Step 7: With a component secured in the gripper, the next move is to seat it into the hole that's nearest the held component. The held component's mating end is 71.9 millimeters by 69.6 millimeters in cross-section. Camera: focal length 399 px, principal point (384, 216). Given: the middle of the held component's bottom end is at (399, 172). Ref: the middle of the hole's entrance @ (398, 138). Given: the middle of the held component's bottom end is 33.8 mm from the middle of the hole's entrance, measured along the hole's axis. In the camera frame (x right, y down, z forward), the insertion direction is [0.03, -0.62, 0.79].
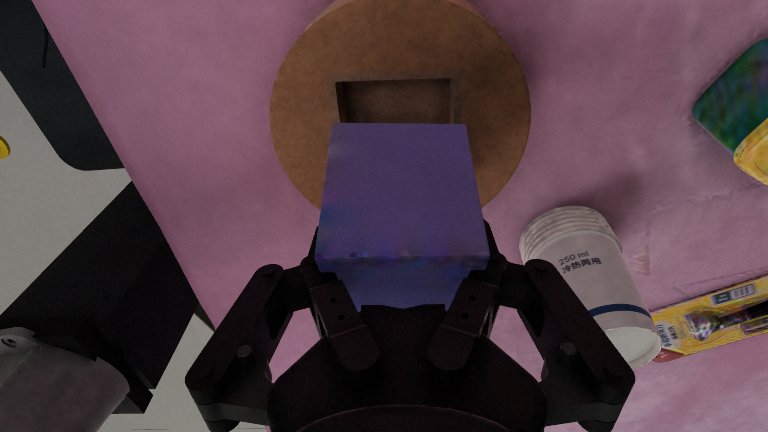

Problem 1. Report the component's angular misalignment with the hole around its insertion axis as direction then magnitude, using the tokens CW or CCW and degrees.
CW 2.9
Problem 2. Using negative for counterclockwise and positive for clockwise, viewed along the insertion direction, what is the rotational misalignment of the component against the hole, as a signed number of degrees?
+2.9°
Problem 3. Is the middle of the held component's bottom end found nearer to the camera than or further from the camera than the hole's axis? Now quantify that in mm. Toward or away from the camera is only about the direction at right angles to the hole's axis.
4.0 mm further
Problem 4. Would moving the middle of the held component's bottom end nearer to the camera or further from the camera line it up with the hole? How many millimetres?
4.0 mm nearer
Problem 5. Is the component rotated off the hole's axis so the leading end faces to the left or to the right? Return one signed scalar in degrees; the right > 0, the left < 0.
-1.1
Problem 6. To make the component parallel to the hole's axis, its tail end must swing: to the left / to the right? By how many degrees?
1.1° left
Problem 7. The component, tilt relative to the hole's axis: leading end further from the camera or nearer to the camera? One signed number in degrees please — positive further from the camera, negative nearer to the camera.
-14.8
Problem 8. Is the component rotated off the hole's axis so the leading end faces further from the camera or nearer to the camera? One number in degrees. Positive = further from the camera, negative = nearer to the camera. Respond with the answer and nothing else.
-14.8
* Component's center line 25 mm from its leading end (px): (399, 206)
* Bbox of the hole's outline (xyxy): [334, 77, 459, 188]
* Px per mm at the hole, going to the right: 1.6
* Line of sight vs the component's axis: 46.5°
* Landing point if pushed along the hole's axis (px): (399, 144)
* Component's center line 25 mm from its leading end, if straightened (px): (398, 197)
